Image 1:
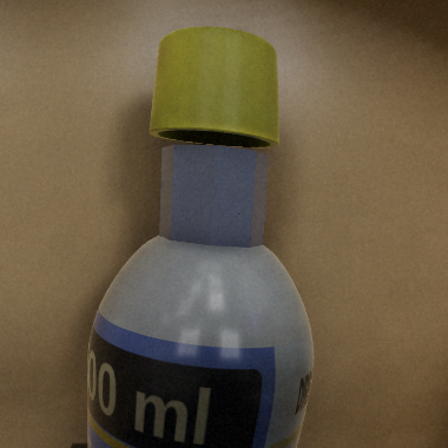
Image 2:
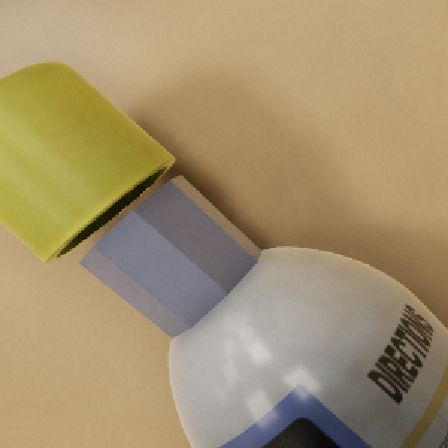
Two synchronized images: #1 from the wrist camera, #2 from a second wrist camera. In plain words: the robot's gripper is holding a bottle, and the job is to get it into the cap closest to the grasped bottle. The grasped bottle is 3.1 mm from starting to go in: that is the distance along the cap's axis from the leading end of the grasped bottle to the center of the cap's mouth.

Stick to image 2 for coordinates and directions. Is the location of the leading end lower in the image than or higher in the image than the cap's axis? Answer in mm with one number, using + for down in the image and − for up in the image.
-1.4
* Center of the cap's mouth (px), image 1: (214, 138)
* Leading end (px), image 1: (215, 150)
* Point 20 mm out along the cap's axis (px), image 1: (209, 212)
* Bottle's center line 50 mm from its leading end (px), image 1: (203, 328)
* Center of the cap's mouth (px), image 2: (114, 210)
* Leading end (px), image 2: (131, 217)
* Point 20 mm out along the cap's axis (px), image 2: (187, 276)
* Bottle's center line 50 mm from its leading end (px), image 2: (298, 362)
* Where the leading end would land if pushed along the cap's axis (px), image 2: (120, 206)
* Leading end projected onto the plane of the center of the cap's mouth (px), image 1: (215, 139)
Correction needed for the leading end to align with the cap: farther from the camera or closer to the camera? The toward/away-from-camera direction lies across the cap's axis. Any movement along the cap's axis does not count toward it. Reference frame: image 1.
Closer
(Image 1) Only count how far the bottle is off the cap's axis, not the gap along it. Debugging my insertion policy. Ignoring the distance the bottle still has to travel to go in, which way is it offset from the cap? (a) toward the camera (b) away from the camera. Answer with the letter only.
b
